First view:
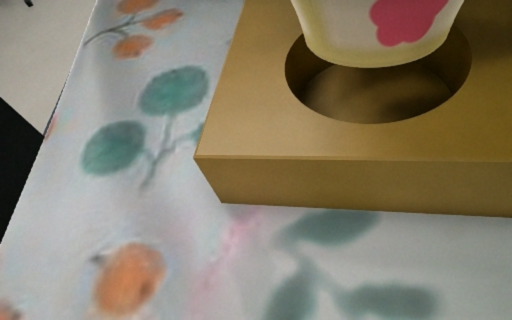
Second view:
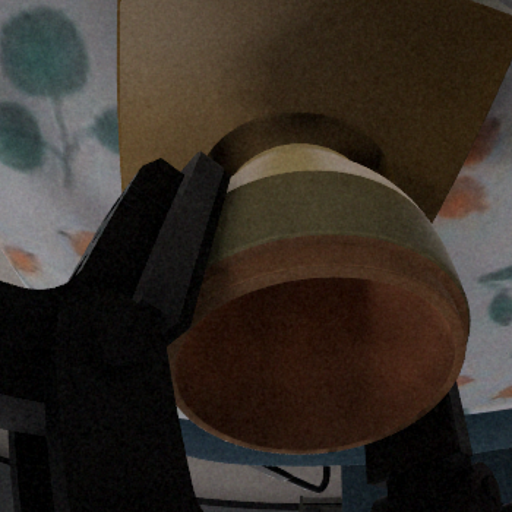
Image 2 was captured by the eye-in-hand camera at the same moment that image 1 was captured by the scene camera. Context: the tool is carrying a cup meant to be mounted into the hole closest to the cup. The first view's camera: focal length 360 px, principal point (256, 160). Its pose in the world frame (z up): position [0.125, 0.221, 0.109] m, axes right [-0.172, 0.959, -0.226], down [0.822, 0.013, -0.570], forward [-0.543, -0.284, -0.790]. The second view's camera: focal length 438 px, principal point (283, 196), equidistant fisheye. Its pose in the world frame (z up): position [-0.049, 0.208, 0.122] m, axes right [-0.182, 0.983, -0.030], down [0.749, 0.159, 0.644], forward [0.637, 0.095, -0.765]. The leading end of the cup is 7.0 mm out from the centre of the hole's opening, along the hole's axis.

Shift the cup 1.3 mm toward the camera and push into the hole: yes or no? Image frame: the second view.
No. That move goes the wrong way. Swing the cup's rear end 4° left and 11° away from the camera, pivoting on its leading end. Shift the cup 1.3 mm away from the camera. Then slide it straight in.

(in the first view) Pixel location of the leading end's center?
(372, 34)

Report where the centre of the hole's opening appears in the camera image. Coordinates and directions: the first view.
(371, 56)

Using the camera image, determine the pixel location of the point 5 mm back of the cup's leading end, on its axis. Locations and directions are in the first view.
(373, 18)

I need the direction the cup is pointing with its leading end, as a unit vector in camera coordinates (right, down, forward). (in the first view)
[0.16, 0.73, 0.67]

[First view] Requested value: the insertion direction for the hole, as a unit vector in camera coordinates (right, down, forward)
[0.23, 0.57, 0.79]

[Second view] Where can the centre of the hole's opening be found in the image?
(296, 199)

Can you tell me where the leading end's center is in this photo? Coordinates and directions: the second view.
(297, 212)

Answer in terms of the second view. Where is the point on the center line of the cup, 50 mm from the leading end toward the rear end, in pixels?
(314, 359)

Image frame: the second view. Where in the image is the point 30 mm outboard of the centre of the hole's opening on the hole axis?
(295, 283)

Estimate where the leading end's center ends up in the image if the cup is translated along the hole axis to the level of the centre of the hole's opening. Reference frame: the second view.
(297, 196)

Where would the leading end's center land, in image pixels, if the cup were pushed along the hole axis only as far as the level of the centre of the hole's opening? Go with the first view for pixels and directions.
(372, 53)

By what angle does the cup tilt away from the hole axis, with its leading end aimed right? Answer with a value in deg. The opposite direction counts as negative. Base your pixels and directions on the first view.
-1
